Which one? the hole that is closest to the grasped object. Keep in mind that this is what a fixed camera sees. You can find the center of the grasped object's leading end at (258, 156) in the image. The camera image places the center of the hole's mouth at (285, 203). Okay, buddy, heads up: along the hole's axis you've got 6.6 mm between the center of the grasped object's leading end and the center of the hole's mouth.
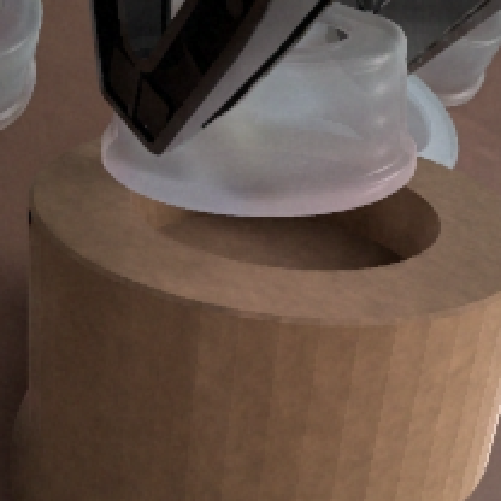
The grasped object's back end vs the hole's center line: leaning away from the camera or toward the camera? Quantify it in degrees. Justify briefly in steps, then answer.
If it were straight, the grasped object would be seen about 71° from end-on
It's seen about 70° from end-on
Its back end leans 71 - 70 = 1° toward the camera, so its leading end points away from the camera
Answer: 1° toward
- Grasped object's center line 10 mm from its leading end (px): (261, 87)
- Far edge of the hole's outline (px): (289, 152)
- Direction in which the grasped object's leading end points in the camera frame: [-0.03, 0.85, 0.52]
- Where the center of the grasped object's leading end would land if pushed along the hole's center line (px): (254, 200)
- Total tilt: 4°
